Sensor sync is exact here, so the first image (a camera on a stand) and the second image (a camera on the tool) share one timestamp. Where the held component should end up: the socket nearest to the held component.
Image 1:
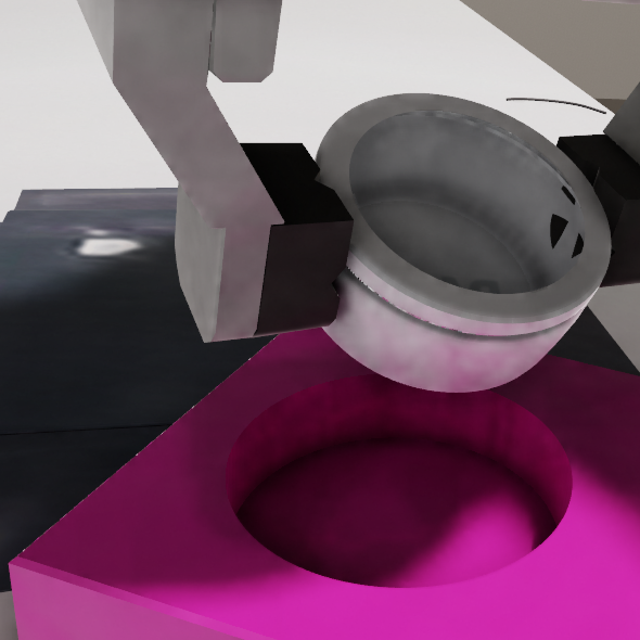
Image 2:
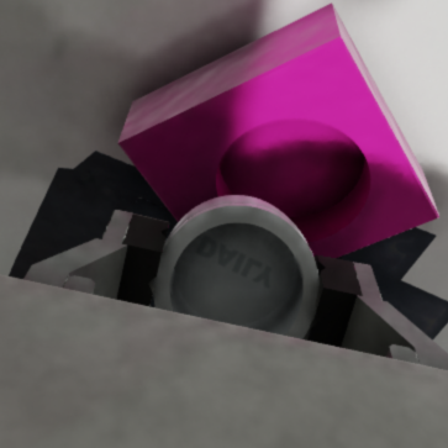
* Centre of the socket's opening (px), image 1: [404, 462]
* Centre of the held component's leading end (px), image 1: [428, 285]
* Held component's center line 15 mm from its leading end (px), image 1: [462, 215]
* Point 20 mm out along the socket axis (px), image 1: [415, 323]
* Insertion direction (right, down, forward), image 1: [-0.12, 0.91, 0.39]
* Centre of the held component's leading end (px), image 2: [234, 264]
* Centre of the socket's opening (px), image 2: [292, 184]
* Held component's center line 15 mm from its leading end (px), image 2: [236, 283]
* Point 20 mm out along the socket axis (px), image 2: [296, 234]
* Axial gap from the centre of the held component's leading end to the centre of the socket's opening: 14 mm
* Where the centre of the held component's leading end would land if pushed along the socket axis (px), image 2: [236, 228]
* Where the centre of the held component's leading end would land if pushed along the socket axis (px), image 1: [421, 370]

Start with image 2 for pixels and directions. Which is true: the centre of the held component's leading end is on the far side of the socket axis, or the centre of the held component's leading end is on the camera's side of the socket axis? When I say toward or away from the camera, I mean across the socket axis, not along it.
Far side

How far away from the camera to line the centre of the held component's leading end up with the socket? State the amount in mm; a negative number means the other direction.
-16

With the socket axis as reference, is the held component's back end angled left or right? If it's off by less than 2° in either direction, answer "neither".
Right

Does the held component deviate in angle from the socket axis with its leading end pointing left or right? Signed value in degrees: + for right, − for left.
-4

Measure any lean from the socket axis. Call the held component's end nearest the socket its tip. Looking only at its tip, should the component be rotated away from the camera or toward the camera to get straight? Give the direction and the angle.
Toward the camera, 27°

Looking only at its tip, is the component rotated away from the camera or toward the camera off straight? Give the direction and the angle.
Away from the camera, 27°

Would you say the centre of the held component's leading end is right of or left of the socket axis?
Left

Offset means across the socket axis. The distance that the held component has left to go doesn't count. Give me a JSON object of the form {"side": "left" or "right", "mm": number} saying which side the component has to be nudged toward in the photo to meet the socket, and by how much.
{"side": "right", "mm": 16}

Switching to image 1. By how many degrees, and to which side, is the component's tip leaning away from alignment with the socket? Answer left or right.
14 degrees, left

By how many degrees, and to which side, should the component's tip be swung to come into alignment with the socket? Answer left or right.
14 degrees, right

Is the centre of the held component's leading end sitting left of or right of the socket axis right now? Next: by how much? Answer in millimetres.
Right, 1 mm

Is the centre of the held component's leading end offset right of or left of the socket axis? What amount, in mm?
Right, 1 mm
